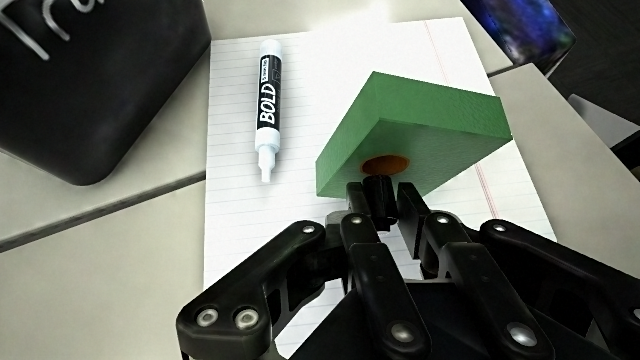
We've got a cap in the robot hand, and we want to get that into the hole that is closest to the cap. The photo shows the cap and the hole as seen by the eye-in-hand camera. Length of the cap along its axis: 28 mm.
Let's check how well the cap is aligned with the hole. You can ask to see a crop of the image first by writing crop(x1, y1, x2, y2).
crop(330, 120, 450, 240)
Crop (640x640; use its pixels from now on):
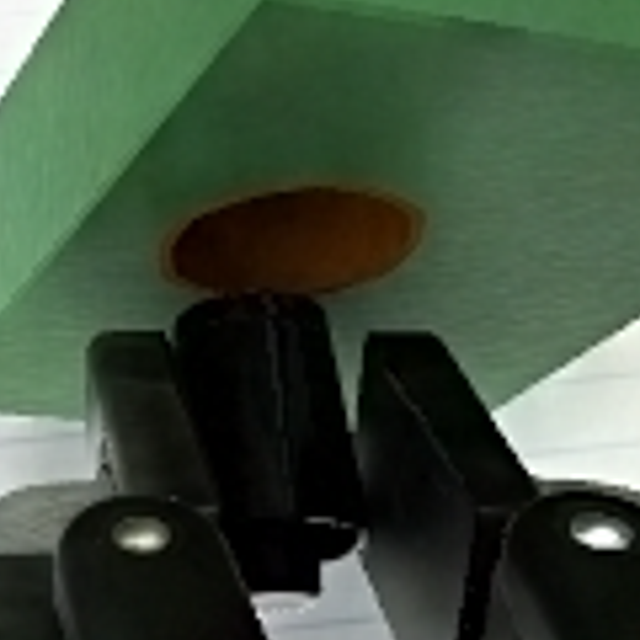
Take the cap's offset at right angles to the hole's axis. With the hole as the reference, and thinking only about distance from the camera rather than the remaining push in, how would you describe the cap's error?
Further from the camera than the target
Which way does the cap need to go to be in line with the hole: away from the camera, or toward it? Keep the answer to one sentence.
It needs to go toward the camera.
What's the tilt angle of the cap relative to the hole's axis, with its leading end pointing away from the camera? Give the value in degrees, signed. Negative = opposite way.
-1
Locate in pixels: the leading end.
(249, 319)
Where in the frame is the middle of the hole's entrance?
(289, 245)
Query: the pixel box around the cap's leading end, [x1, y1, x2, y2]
[171, 287, 327, 349]
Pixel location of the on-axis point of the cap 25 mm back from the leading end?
(271, 569)
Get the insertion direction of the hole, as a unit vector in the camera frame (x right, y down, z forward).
[-0.03, -0.91, 0.41]
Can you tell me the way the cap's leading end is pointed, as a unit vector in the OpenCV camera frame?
[-0.01, -0.92, 0.40]
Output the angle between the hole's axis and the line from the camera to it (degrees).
64°
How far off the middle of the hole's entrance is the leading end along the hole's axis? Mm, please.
2 mm
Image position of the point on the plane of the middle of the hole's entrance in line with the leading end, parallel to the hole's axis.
(246, 300)
